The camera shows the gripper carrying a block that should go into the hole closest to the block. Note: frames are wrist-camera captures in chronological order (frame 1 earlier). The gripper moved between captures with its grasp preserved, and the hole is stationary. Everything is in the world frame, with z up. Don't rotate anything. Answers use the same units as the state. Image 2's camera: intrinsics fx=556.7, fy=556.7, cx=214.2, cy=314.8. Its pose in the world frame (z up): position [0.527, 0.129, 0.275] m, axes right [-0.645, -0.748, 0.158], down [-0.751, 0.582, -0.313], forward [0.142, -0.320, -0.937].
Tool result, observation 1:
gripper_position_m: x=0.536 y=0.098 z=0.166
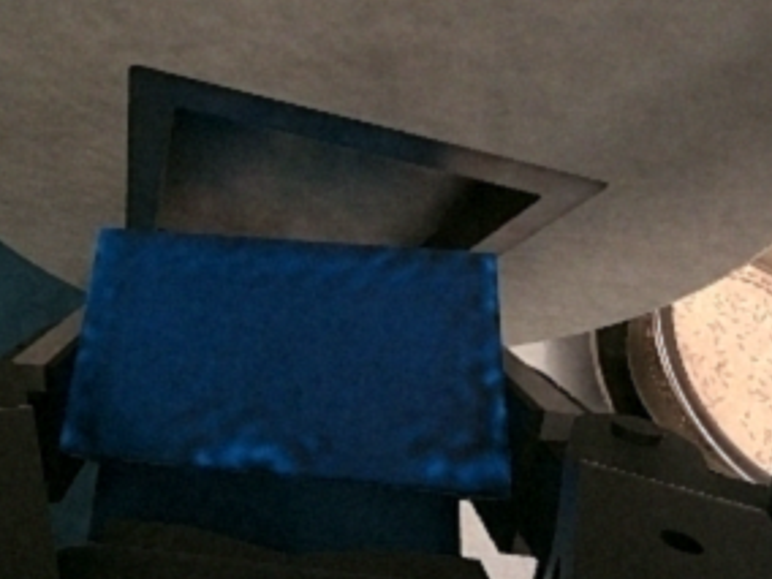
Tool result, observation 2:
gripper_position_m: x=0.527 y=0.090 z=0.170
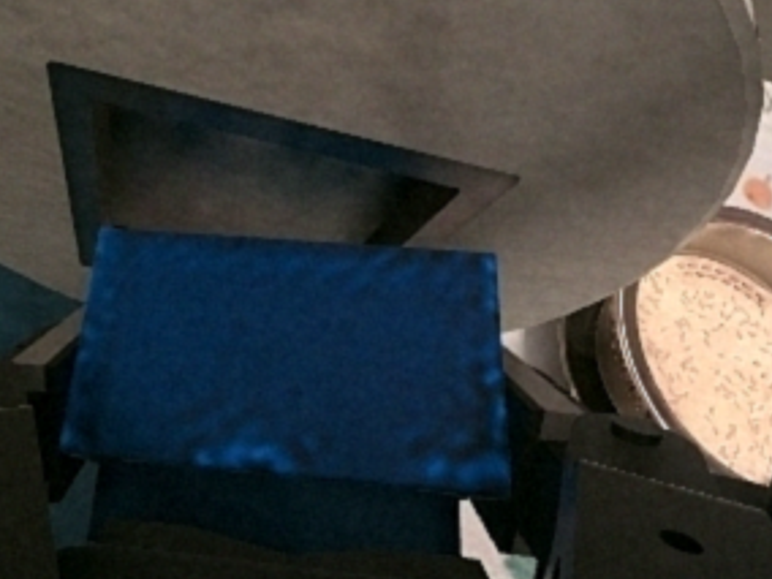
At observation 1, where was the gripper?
x=0.536 y=0.098 z=0.166
